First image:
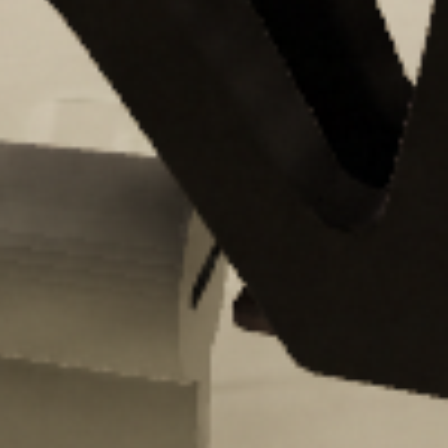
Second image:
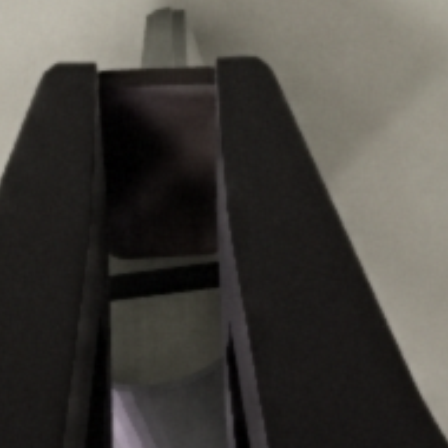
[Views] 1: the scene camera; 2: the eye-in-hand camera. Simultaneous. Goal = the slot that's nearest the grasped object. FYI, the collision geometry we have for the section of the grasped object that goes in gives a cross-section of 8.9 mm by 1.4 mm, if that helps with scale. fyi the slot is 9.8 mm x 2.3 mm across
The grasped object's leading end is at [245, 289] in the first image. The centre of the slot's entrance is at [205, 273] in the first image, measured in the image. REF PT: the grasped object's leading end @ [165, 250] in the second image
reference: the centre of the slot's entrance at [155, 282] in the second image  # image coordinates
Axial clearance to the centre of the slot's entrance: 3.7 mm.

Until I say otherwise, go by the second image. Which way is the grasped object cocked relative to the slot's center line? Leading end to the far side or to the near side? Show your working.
Leading end at [165, 250]
20 mm back along its center line: [152, 78]
If it were straight, that would be at [89, 61]
The difference has a component of 34.9 px to the near side
At about 10.91 px/mm, that's 34.9 / 10.91 = 3.2 mm
Its back end leans asin(3.2 / 20) = 9° that way, so its leading end points to the far side
Final answer: Far side

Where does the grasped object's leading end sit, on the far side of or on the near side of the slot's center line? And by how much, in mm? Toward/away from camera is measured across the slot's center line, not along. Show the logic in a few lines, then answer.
The second image: leading end at [165, 250], slot at [155, 282]
The first image: leading end at [245, 289], slot at [205, 273]
Let g be the gap along the axis, d the offset away from the second image's camera, and s the offset to the right in the second image
s ≈ 1.6 mm
In the second image it looks 1.8 mm out along the axis: 0.63 g + 0.77 d - 0.01 s = 1.8
In the first image it looks 3.3 mm out along the axis: 0.98 g + 0.16 d - 0.13 s = 3.3
Solving: g = 3.7 mm, d = -0.7 mm
Final answer: 0.7 mm to the near side

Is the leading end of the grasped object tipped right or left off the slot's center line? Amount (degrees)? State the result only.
9 degrees left

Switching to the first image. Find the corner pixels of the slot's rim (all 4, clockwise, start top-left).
[219, 229], [220, 254], [190, 319], [190, 293]

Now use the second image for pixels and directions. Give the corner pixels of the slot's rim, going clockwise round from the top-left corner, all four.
[91, 277], [220, 261], [220, 287], [90, 303]

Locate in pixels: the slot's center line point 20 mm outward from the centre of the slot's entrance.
[79, 101]

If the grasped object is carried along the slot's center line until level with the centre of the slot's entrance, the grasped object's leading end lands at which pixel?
[178, 280]

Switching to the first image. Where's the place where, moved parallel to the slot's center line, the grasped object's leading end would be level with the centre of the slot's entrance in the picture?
[200, 283]
